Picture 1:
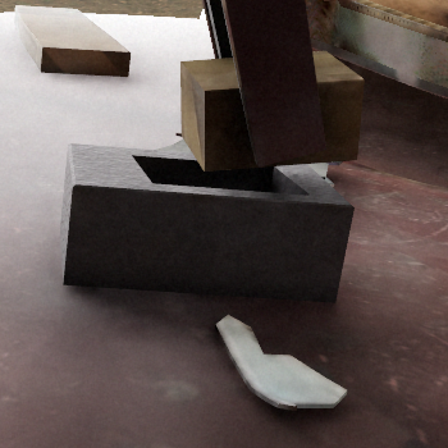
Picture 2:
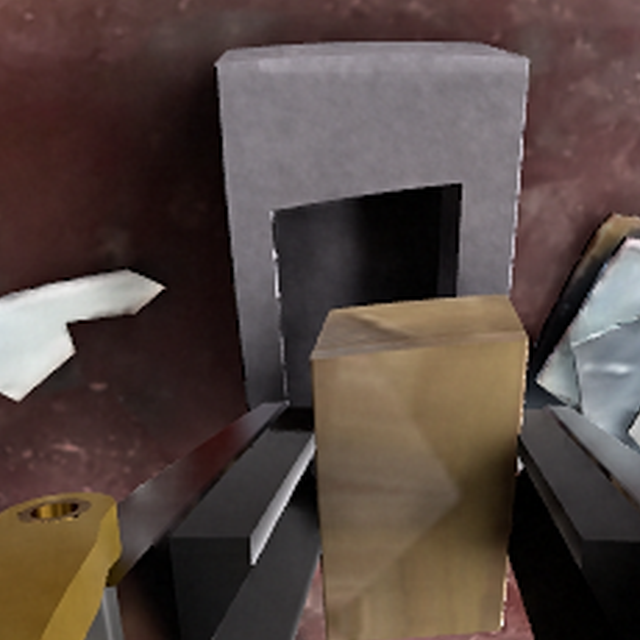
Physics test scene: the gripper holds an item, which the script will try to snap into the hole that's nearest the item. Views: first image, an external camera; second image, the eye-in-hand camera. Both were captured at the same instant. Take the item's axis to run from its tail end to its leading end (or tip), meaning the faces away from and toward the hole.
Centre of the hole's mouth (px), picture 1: [217, 174]
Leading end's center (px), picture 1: [265, 147]
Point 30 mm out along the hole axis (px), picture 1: [230, 86]
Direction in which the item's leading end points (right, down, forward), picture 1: [0.06, 0.90, 0.44]
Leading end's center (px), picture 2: [415, 433]
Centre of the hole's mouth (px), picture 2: [368, 331]
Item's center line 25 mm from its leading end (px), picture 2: [415, 497]
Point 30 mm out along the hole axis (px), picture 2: [391, 418]
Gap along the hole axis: 0.9 cm
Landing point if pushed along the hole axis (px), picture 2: [408, 409]
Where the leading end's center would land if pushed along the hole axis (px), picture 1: [261, 171]
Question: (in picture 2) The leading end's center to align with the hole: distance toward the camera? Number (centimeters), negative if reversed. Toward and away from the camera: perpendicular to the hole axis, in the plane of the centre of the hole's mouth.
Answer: 1.8
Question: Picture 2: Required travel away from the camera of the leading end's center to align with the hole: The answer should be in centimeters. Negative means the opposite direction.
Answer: -1.8
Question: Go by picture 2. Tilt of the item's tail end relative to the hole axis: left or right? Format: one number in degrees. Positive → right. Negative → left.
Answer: -7
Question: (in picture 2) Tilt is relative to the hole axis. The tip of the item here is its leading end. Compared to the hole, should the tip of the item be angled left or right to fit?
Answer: Left.
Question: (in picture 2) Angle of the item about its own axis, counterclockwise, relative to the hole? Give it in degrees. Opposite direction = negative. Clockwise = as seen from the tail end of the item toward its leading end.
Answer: -1
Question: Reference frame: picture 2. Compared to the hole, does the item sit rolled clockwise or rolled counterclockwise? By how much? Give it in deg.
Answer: Clockwise, 1°
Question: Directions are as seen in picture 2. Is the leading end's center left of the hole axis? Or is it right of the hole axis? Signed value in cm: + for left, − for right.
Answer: -0.3
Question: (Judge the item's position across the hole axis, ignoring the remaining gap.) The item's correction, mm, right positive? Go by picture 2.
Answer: -3 mm
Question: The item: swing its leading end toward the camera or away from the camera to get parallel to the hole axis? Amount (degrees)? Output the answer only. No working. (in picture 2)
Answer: Toward, 12°
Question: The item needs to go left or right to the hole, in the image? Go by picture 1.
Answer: Left
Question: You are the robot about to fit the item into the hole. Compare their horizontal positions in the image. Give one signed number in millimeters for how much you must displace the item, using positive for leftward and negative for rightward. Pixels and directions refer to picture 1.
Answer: +14 mm
